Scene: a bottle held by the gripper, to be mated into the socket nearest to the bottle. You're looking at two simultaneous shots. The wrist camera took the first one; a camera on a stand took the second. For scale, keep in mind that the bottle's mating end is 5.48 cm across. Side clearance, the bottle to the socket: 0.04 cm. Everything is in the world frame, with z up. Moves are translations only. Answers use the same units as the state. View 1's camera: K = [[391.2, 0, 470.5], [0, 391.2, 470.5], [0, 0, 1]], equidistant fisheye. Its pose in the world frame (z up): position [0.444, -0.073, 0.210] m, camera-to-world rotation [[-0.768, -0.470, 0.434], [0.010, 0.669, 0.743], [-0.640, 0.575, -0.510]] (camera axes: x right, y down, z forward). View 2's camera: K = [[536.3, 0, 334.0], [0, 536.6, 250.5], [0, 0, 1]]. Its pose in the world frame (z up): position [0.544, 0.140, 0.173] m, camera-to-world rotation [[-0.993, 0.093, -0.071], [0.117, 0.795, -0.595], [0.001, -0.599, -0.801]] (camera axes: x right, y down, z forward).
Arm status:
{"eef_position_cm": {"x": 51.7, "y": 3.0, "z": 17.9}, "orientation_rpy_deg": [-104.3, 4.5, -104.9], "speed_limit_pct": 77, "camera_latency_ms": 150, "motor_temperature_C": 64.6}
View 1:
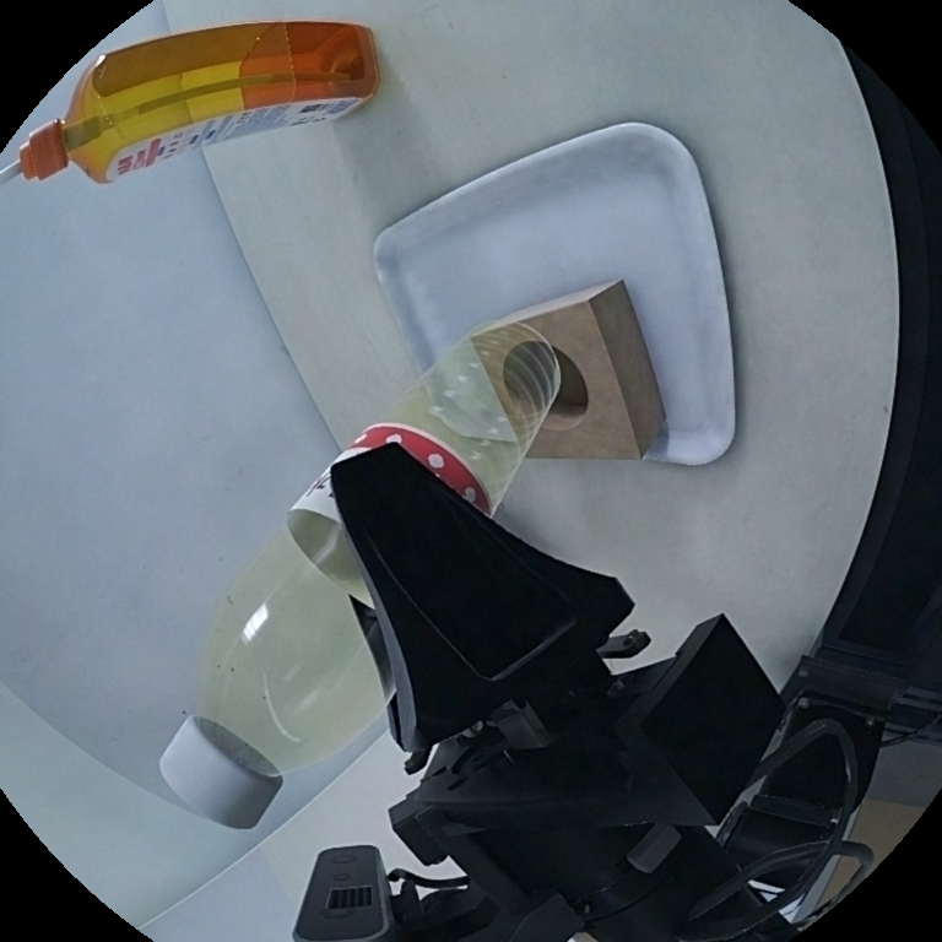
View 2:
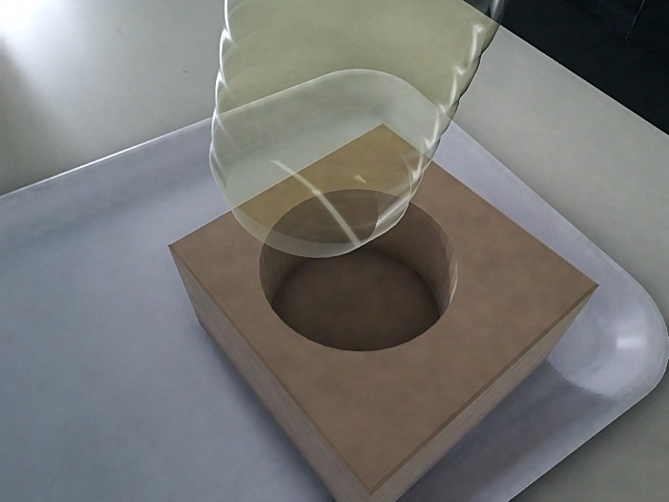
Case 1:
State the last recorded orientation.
[-104.3, 4.5, -104.9]

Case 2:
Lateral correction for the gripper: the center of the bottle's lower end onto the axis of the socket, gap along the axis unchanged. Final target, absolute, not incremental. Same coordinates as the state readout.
{"x": 50.4, "y": 4.7, "z": 17.9}
